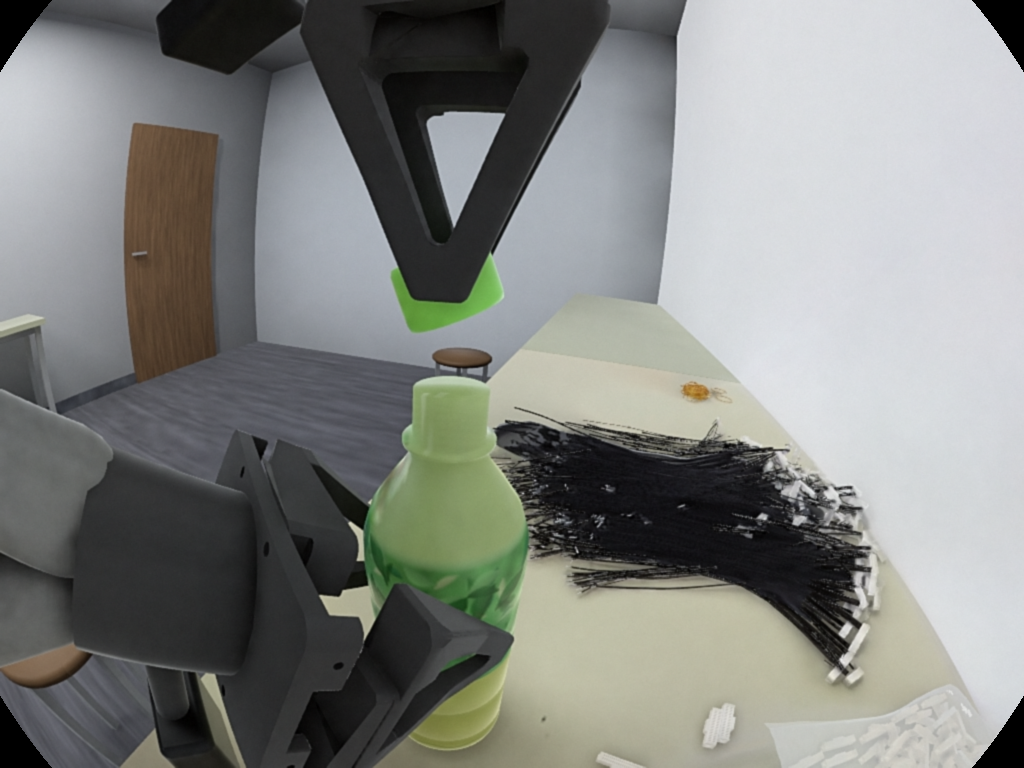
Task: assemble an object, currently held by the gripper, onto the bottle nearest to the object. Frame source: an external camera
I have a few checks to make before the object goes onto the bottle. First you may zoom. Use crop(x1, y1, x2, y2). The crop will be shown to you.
crop(390, 230, 570, 410)
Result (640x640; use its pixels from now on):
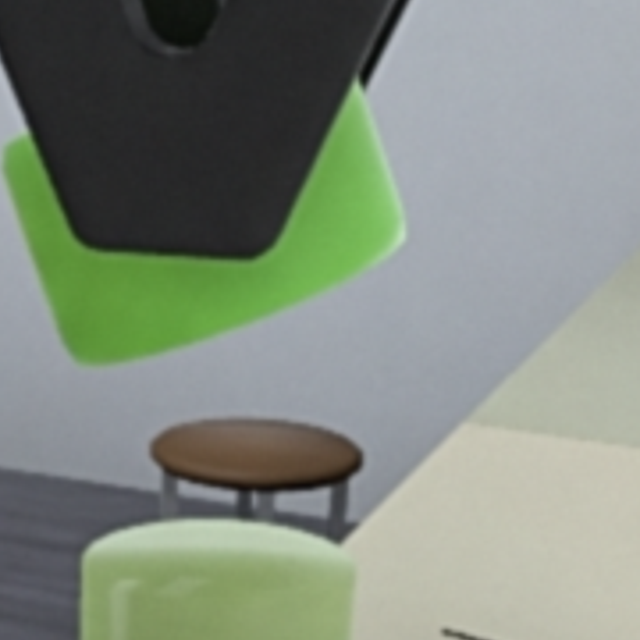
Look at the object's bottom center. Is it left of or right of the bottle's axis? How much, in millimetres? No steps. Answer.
0 mm
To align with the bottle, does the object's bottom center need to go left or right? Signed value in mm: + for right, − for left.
0
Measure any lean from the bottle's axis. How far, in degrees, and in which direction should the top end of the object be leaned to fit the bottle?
24° to the right
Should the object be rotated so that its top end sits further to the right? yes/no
yes
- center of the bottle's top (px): (220, 560)
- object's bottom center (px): (238, 293)
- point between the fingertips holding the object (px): (211, 217)
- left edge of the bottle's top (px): (81, 554)
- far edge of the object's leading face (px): (238, 265)
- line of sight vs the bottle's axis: 70°
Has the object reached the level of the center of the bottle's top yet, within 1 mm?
no
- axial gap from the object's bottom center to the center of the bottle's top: 24 mm
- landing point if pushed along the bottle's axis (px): (225, 561)
